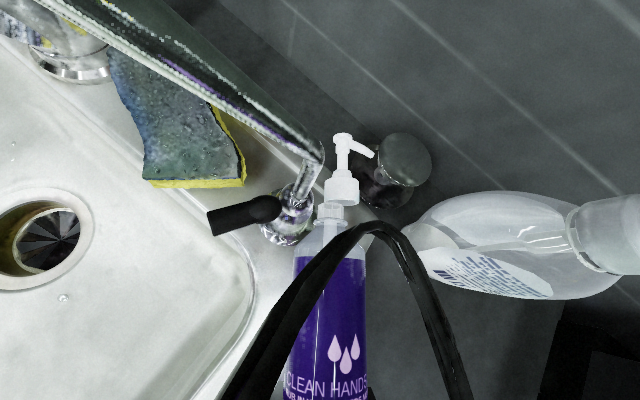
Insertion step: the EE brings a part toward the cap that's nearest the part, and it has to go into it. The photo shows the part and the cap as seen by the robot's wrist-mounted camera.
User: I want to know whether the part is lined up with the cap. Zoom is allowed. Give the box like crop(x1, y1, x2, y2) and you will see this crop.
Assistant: crop(280, 160, 380, 260)
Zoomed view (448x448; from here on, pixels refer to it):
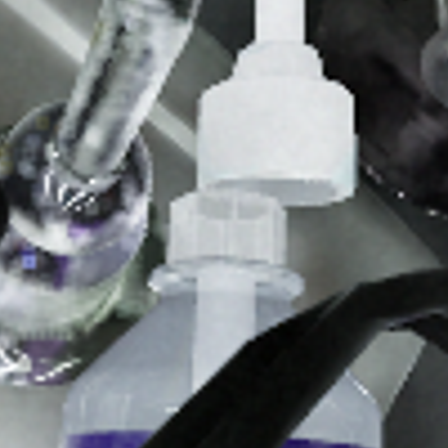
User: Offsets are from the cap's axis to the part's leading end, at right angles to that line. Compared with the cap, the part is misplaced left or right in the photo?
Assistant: Left
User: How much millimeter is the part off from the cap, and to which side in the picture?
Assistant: 7.5 mm to the left
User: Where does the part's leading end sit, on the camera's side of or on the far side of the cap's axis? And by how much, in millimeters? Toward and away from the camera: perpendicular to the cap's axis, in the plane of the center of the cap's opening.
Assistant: Unclear from this view: somewhere between 6.0 mm to the camera's side and 8.0 mm to the far side. A closer look or another angle would help.
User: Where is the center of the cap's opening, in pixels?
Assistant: (275, 190)
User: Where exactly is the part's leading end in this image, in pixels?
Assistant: (228, 207)
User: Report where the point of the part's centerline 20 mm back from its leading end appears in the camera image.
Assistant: (224, 329)
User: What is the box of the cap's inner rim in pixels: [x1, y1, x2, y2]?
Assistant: [211, 176, 339, 203]
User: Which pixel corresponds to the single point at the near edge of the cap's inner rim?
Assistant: (277, 176)
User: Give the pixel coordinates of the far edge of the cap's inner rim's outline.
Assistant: (273, 203)
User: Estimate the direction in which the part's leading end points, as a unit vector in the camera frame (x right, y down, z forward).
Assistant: [0.05, -0.95, 0.32]
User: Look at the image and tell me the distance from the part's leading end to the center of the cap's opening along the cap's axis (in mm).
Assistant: 2.1 mm
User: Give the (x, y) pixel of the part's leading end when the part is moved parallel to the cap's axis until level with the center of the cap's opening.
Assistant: (228, 194)
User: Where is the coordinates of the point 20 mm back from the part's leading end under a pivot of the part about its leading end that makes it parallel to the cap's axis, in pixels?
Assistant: (224, 331)
